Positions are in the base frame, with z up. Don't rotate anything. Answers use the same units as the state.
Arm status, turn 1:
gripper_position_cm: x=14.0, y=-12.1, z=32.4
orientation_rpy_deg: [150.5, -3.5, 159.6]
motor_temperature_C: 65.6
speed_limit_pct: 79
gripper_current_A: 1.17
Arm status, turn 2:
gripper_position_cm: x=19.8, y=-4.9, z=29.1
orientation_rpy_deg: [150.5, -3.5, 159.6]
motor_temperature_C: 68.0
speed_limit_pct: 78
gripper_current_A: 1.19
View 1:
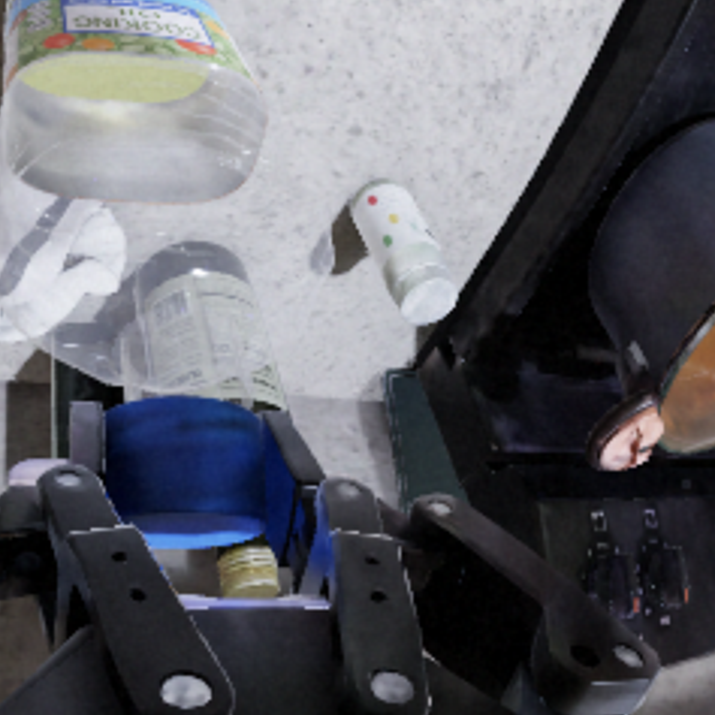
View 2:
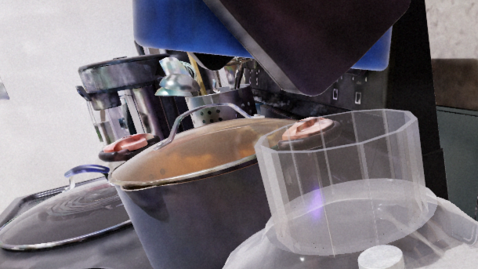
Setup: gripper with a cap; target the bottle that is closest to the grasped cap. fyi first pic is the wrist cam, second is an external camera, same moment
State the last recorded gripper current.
1.19 A
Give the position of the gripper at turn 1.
x=14.0, y=-12.1, z=32.4
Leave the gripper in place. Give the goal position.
x=19.8, y=-4.9, z=29.1
